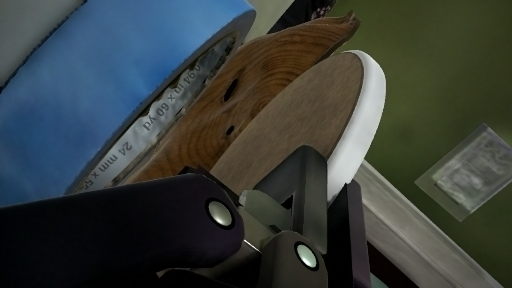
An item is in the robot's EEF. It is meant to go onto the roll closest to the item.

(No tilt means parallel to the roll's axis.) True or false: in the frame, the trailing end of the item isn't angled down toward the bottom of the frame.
True
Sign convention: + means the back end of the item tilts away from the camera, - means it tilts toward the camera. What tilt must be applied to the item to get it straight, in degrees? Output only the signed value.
-11
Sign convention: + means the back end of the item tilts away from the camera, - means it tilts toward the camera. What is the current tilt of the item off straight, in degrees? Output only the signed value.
+11
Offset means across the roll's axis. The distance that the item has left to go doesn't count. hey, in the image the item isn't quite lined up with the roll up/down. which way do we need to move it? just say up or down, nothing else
down
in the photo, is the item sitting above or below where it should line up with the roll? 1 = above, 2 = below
1
